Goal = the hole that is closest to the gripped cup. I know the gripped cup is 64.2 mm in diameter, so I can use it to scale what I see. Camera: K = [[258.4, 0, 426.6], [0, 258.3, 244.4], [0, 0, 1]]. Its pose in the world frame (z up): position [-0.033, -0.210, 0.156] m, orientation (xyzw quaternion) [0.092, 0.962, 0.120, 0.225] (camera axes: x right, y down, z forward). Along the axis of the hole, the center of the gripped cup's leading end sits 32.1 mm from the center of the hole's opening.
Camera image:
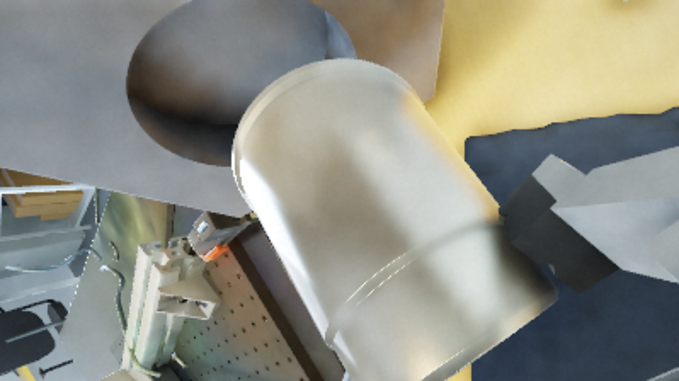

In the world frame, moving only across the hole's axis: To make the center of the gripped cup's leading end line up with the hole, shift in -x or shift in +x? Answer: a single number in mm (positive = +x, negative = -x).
7.5
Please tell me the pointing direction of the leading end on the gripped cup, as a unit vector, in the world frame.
[0.57, -0.75, -0.35]
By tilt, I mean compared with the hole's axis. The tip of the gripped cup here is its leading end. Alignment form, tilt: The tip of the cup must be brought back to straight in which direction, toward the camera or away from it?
The tip must be brought back 24.7° toward the camera.
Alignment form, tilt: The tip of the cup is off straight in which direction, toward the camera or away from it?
The tip is off straight by 24.7° away from the camera.
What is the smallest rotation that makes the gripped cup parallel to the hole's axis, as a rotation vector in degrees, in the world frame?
[-19, -8, -14]
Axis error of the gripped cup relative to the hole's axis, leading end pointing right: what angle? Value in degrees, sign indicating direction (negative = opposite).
1.8
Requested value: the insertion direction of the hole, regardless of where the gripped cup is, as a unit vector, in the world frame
[0.39, -0.92, 0.00]
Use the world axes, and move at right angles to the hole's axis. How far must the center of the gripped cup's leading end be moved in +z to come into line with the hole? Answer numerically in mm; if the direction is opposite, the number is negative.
5.5
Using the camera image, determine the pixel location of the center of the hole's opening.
(270, 103)
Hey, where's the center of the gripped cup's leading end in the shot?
(347, 166)
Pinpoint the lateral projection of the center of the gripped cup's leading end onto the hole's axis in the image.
(323, 181)
